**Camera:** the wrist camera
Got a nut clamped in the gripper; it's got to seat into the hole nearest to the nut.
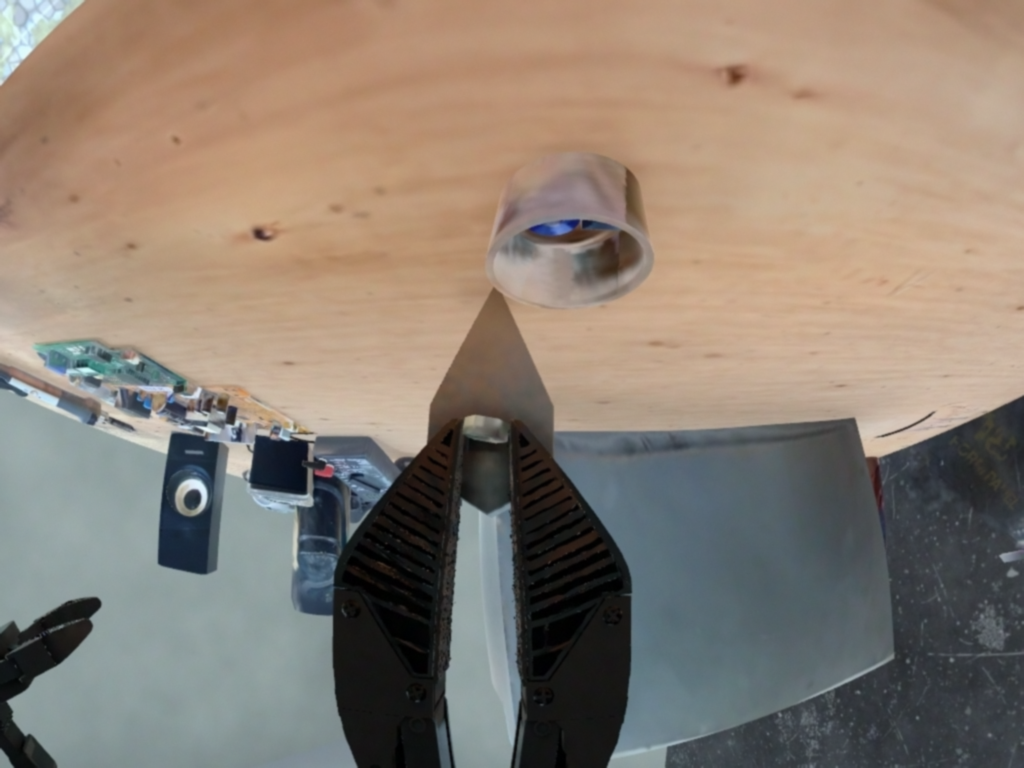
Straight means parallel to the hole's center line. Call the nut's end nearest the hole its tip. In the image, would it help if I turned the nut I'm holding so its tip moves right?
Yes
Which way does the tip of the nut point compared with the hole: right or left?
Left
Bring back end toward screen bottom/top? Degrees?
Toward screen top, 3.2°
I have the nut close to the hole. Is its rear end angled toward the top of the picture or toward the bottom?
Bottom
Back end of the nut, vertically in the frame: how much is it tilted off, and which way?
3.2°, down
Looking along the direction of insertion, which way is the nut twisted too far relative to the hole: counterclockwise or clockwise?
clockwise
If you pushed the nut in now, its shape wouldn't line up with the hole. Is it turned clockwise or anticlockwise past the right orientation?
It's turned clockwise past it.
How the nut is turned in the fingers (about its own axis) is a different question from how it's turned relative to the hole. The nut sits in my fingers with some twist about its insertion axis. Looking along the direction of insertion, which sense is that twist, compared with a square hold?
Clockwise
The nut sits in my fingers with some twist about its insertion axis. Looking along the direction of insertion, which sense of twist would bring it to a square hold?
Counterclockwise
